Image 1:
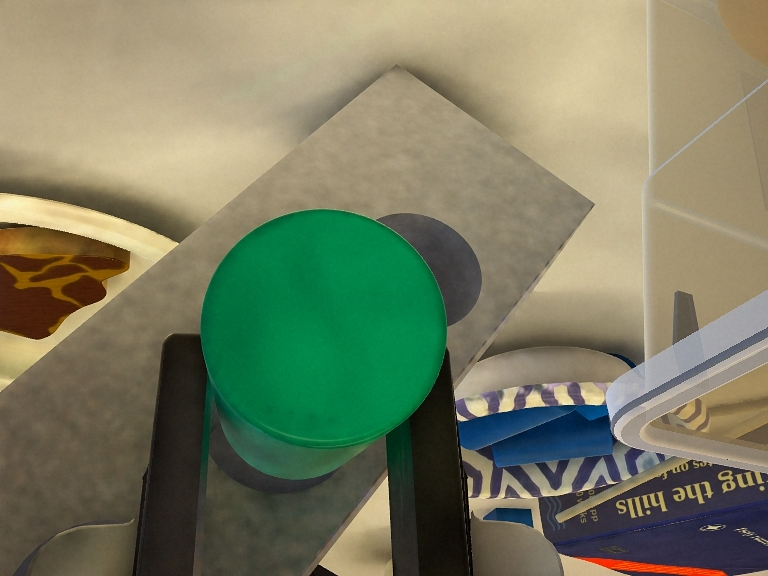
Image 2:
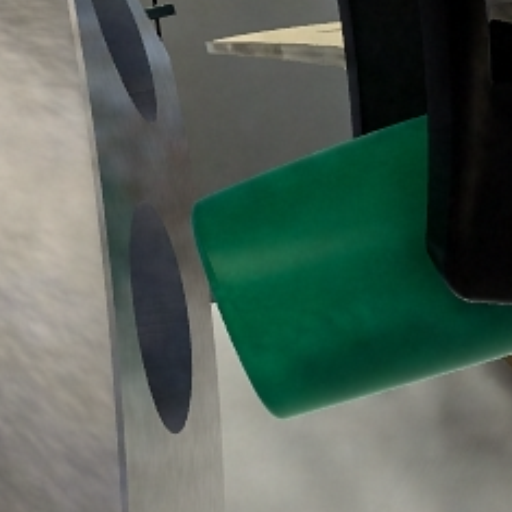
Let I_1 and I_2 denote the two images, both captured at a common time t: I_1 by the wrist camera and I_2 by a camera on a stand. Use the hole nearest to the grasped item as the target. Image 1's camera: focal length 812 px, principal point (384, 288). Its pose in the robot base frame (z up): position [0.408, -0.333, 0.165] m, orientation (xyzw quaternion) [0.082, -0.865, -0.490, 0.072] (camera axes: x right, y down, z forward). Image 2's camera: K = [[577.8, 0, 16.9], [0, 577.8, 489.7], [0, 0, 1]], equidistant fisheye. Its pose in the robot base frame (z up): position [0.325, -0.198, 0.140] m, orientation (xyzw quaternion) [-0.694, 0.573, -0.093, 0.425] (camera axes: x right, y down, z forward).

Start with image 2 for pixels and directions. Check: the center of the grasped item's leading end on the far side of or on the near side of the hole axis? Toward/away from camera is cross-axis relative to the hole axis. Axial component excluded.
near side
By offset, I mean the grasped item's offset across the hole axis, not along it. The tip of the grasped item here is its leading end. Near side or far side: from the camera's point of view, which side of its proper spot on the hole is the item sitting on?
Near side
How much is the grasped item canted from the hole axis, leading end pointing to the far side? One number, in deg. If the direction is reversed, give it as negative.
4
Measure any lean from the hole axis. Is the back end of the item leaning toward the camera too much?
Yes
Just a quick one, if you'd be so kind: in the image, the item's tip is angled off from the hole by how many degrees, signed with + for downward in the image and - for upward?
+14°
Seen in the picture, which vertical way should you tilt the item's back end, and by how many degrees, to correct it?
Down, 14°
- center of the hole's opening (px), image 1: (281, 415)
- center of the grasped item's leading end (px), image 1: (297, 399)
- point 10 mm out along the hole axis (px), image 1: (286, 395)
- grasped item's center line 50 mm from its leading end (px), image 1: (319, 343)
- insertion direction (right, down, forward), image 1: [-0.21, 0.51, 0.84]
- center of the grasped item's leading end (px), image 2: (240, 310)
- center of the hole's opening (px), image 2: (166, 316)
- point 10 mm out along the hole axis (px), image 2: (239, 308)
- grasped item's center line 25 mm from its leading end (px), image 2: (421, 247)
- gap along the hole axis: 10.3 mm
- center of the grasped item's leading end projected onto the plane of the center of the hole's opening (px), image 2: (163, 318)
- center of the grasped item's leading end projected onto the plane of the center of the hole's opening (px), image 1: (291, 419)
